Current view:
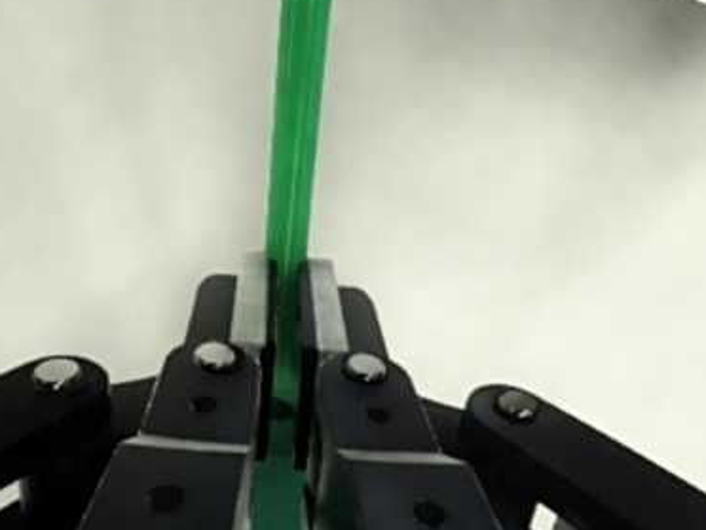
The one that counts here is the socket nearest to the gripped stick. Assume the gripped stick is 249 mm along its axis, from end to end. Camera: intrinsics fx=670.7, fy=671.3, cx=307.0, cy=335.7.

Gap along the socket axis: 6 mm
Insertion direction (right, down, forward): [-0.23, 0.90, 0.38]
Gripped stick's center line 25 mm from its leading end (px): (286, 262)
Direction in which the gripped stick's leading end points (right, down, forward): [-0.10, 0.89, 0.45]
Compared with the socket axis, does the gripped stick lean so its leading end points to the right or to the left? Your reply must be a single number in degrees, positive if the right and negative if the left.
7.0
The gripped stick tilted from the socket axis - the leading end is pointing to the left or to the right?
Right
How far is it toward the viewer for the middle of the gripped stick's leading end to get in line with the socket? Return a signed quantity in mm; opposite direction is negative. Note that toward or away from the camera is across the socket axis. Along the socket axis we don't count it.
1
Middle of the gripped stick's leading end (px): (275, 378)
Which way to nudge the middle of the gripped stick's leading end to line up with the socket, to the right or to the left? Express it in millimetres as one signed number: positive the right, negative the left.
0
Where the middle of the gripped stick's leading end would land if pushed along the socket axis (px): (269, 406)
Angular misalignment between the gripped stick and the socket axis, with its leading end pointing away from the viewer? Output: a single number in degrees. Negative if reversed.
4.1
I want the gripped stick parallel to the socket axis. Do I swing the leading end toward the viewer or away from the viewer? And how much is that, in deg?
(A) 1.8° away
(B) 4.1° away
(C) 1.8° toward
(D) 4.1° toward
D
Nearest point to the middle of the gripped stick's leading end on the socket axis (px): (276, 380)
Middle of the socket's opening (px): (269, 407)
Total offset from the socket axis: 1 mm
